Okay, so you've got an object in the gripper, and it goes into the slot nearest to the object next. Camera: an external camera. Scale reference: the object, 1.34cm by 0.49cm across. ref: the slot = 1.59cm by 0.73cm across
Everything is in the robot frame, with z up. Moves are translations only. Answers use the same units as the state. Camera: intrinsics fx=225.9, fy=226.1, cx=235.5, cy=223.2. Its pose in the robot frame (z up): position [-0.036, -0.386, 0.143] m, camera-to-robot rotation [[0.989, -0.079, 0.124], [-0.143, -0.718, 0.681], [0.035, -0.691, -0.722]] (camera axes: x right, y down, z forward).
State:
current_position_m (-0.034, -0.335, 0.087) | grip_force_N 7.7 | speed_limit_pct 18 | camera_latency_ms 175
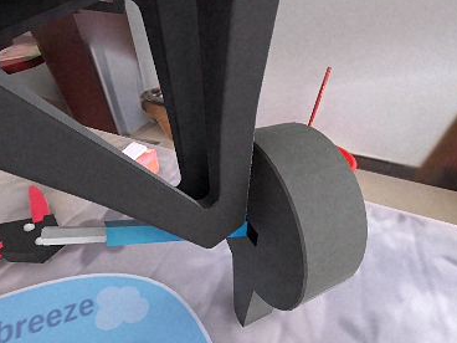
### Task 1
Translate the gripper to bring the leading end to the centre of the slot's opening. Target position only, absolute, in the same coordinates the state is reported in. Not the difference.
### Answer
(-0.031, -0.335, 0.085)
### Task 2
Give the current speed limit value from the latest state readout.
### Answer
18%
